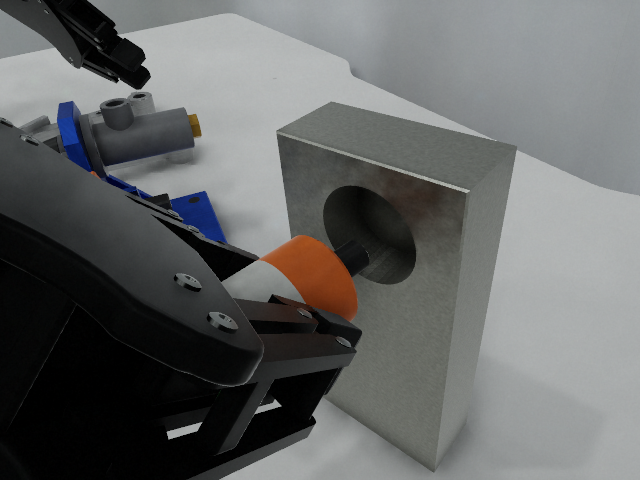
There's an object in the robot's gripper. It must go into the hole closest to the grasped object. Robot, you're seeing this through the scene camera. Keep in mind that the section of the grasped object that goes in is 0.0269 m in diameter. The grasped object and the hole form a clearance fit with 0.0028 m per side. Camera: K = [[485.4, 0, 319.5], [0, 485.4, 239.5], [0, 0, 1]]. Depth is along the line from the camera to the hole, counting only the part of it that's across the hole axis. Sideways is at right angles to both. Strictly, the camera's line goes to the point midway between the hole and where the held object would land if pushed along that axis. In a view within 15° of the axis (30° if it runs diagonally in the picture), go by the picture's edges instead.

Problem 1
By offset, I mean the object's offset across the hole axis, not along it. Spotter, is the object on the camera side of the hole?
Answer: No

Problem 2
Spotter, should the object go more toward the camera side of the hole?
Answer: Yes

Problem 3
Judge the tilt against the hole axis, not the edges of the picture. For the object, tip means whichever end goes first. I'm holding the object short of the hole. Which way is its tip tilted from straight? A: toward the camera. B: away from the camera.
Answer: A

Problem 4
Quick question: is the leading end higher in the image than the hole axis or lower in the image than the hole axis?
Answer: lower

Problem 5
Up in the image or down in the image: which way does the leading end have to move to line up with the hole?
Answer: up

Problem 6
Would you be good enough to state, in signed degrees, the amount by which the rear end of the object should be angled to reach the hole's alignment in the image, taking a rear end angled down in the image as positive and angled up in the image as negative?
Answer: +5°

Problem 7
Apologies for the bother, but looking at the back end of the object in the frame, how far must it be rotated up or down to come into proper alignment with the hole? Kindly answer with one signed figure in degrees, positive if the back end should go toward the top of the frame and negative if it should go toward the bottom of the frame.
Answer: -5°
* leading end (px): (359, 253)
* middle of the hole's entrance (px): (366, 237)
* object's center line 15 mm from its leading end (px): (320, 280)
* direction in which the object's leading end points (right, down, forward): [0.74, -0.47, 0.49]
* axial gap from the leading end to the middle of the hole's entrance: 4.6 mm
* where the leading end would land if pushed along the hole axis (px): (368, 245)
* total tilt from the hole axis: 8 degrees
